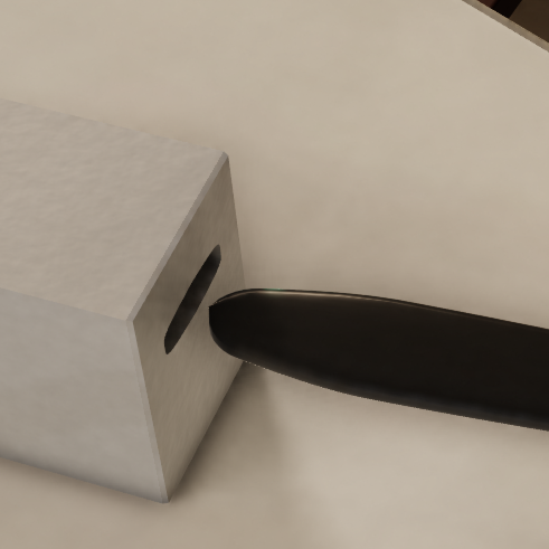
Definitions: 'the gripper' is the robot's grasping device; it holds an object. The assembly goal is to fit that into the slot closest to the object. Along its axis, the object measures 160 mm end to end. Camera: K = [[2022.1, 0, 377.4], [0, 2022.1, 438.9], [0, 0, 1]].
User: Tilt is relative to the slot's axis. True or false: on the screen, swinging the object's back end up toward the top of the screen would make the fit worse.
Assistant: True
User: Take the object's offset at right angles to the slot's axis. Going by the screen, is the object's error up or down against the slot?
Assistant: The error is down on the screen.
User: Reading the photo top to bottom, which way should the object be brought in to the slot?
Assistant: Toward the top
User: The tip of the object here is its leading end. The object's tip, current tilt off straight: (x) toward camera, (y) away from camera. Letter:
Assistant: x
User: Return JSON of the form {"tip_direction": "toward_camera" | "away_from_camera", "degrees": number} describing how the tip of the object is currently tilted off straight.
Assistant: {"tip_direction": "toward_camera", "degrees": 4}
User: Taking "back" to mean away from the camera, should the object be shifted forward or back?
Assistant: forward
